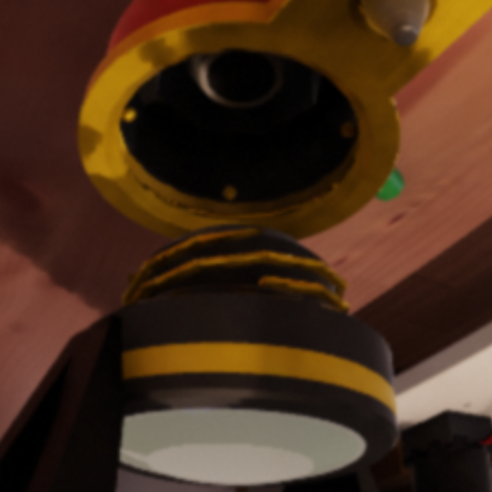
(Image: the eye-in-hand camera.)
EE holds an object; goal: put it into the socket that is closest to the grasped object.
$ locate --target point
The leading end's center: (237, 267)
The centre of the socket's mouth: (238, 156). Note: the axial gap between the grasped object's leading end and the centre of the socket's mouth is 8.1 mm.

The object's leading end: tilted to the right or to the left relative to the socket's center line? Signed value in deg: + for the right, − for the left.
1.2
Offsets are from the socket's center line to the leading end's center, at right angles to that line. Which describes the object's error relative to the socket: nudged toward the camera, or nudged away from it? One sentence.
It's nudged away from the camera.
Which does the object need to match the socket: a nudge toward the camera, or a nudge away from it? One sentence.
It needs a nudge toward the camera.
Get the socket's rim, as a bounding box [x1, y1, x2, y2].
[106, 52, 370, 233]
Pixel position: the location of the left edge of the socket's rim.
(107, 156)
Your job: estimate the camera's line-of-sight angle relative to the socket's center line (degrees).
46.9
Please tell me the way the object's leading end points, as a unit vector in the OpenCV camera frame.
[0.05, -0.74, 0.67]
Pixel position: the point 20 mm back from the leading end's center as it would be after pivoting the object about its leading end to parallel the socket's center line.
(236, 366)
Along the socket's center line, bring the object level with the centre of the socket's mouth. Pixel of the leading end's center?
(237, 231)
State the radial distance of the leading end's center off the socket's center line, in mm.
21
